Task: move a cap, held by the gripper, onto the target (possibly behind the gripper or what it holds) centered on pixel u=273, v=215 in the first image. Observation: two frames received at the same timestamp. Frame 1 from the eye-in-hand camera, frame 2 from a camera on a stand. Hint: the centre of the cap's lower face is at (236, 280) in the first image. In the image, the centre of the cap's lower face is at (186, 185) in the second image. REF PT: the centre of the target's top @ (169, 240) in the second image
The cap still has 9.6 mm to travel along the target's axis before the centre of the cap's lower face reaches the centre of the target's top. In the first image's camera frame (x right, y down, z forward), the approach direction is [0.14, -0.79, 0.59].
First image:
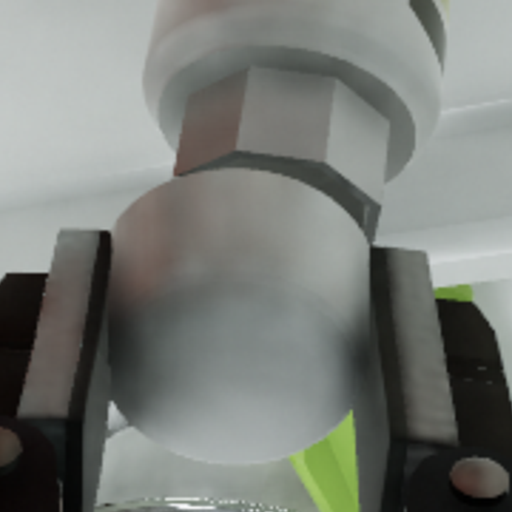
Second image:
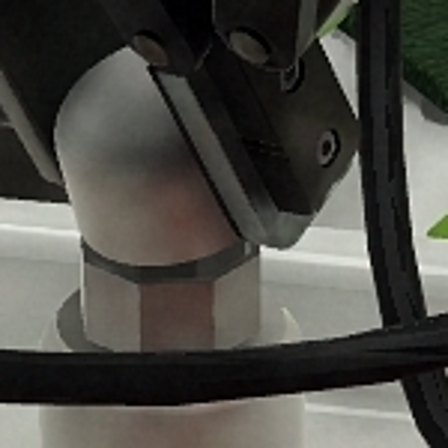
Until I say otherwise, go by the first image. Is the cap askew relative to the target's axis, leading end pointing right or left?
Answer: left

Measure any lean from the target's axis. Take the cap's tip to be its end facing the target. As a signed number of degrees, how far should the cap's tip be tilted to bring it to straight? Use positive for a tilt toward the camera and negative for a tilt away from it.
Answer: +19°

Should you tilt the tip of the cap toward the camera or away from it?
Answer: toward
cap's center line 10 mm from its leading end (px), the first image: (233, 339)
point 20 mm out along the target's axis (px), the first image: (252, 363)
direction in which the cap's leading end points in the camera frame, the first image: [0.04, -0.56, 0.83]
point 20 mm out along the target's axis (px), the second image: (167, 111)
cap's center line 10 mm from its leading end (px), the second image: (165, 131)
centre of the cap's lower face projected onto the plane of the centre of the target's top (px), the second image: (187, 247)
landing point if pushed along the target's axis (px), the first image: (247, 211)

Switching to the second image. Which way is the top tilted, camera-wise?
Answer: Toward the camera.
